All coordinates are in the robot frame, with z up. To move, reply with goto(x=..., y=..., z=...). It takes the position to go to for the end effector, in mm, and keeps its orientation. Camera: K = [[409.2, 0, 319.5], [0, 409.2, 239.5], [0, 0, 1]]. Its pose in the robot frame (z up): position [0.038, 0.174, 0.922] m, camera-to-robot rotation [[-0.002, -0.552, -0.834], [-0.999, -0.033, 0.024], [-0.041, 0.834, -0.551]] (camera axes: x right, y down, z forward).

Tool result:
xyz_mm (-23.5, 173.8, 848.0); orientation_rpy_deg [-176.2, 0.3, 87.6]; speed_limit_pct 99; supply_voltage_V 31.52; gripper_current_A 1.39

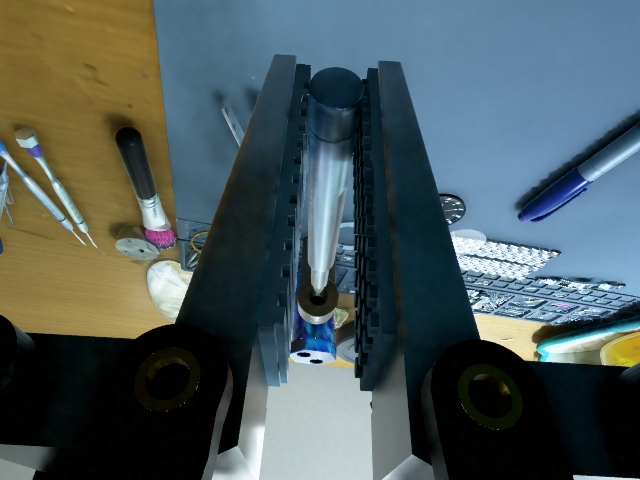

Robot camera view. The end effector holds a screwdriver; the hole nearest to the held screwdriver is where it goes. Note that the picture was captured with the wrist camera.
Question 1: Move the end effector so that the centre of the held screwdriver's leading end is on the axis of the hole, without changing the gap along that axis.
goto(x=-23.2, y=173.2, z=846.6)
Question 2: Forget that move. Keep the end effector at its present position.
goto(x=-23.5, y=173.8, z=848.0)
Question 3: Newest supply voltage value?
31.52 V
